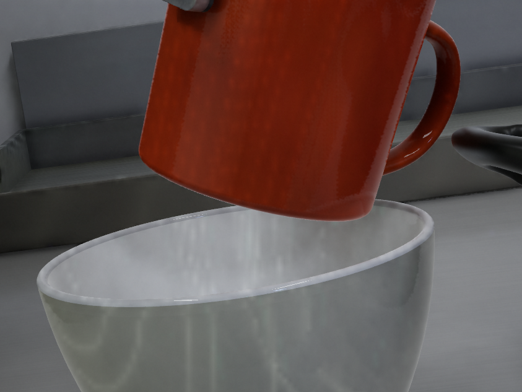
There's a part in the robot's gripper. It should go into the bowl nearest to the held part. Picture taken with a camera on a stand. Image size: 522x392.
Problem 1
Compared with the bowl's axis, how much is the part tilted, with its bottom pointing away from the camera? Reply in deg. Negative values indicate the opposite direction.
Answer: 3
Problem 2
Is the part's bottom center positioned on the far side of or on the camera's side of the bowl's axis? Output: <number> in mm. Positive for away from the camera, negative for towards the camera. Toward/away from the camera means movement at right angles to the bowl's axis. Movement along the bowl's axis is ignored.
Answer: 1
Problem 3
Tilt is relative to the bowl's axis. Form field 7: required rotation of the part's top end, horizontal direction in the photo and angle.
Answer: Left, 22°
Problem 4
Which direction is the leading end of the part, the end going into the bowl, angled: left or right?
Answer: left
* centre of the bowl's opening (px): [235, 244]
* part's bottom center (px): [254, 185]
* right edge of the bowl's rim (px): [423, 216]
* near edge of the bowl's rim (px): [240, 290]
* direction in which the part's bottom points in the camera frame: [-0.24, 0.94, 0.23]
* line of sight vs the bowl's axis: 78°
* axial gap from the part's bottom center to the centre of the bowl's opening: 18 mm
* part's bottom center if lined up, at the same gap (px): [226, 189]
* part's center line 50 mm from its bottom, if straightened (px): [232, 33]
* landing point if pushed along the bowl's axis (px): [262, 239]
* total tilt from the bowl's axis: 22°
